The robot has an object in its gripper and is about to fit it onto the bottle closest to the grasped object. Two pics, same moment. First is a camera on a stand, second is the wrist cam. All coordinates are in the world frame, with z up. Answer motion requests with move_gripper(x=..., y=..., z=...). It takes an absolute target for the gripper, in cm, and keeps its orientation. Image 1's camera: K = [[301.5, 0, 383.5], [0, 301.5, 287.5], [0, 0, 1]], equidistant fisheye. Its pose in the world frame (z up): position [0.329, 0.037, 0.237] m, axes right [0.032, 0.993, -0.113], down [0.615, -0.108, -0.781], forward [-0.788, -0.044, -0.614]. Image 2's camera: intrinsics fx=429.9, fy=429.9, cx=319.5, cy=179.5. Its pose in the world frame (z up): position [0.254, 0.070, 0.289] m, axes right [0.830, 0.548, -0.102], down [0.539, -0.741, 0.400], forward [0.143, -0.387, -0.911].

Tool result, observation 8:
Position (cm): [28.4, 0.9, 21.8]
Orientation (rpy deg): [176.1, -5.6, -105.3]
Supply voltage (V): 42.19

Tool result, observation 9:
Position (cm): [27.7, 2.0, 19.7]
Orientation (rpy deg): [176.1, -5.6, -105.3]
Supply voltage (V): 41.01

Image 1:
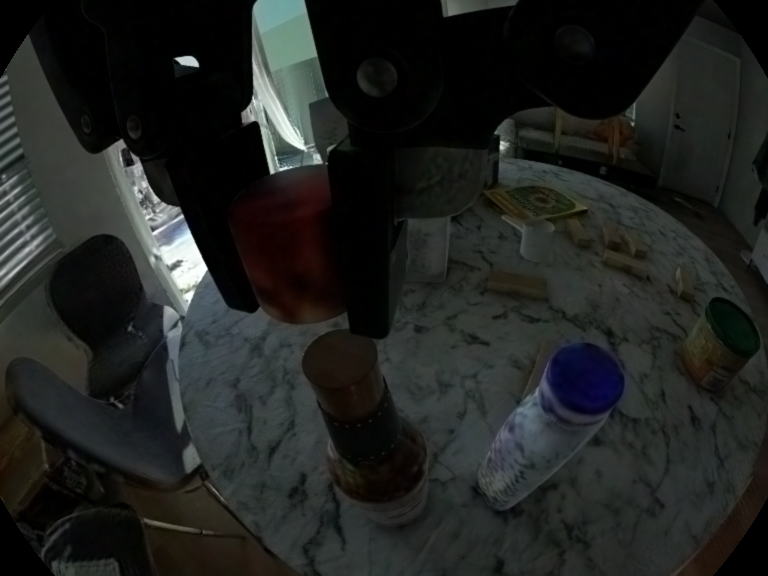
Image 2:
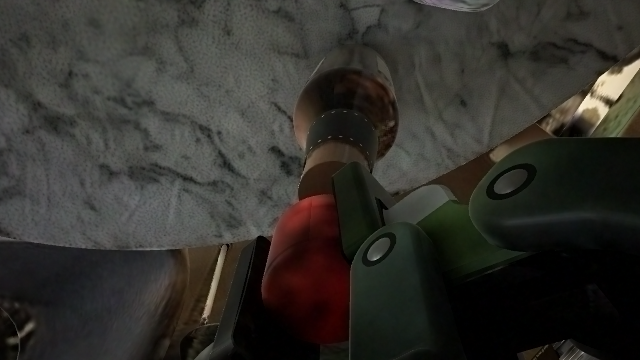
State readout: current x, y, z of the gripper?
[27.7, 2.0, 19.7]
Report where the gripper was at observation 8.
[28.4, 0.9, 21.8]
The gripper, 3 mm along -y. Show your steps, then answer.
Now at [27.7, 2.0, 19.7]
Move by [0.0, -0.3, 0.0]
x: 27.7 + 0.0 = 27.7
y: 2.0 - 0.3 = 1.7
z: 19.7 + 0.0 = 19.7
So: move_gripper(x=27.7, y=1.7, z=19.7)
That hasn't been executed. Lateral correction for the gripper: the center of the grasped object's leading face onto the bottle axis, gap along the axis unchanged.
move_gripper(x=27.7, y=2.0, z=19.7)
